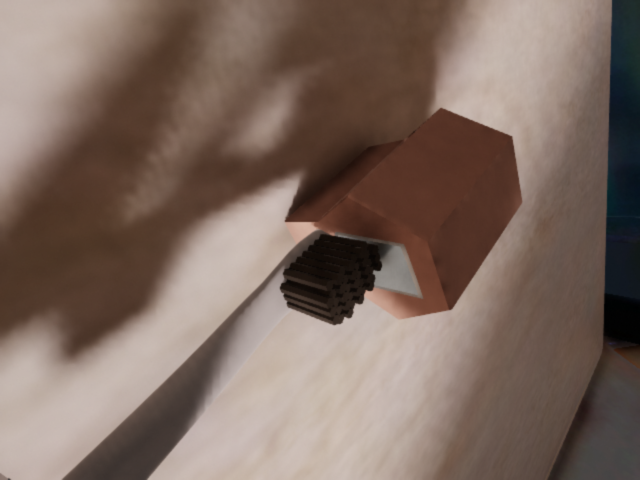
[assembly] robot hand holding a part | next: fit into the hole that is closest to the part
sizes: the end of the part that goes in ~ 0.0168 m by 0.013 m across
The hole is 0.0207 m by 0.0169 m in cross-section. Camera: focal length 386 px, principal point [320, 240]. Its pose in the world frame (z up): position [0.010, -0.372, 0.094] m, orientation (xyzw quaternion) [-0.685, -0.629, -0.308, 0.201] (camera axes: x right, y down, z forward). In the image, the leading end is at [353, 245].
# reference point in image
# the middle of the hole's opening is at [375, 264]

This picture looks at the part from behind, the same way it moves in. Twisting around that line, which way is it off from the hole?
Clockwise.
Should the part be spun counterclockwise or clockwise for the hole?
Counterclockwise
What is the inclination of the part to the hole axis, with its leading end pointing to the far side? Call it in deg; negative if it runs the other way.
6
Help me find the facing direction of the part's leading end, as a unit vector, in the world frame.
[-0.46, 0.88, -0.08]
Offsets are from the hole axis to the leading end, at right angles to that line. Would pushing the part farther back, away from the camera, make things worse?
No
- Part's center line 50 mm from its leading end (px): [191, 421]
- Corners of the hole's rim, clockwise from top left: [335, 234], [399, 244], [419, 297], [356, 280]
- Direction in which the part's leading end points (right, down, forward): [0.59, -0.57, 0.57]
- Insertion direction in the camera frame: [0.63, -0.61, 0.49]
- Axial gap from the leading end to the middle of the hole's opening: 4 mm
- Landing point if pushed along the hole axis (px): [363, 234]
